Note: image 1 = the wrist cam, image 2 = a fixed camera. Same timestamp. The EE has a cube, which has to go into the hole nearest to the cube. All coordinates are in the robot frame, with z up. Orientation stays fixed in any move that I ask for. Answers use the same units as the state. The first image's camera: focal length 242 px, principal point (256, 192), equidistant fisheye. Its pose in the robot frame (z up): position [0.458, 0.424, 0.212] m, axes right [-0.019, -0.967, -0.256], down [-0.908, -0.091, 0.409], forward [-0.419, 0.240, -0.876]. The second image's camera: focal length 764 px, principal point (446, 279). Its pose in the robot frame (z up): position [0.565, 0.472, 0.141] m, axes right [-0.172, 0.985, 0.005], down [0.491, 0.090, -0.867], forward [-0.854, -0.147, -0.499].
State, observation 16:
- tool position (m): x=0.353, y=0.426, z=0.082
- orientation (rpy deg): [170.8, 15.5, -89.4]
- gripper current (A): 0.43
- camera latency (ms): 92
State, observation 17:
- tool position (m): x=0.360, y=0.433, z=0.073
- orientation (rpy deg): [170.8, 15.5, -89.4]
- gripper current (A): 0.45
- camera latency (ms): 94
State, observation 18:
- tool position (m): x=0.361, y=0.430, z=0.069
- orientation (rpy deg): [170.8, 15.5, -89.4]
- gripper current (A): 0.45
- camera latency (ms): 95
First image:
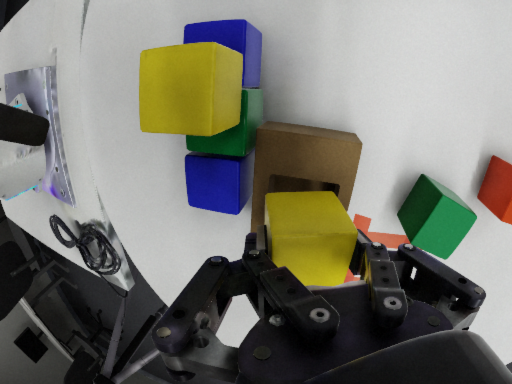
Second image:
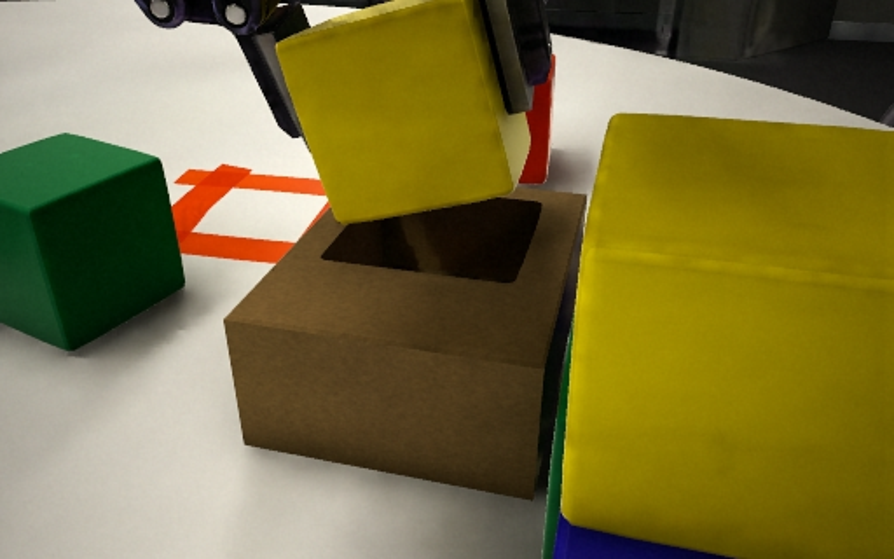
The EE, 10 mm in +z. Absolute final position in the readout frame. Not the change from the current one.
x=0.361, y=0.430, z=0.079
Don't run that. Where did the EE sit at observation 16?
x=0.353, y=0.426, z=0.082
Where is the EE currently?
x=0.361, y=0.430, z=0.069
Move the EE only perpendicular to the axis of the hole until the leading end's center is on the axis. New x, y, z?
x=0.362, y=0.430, z=0.069
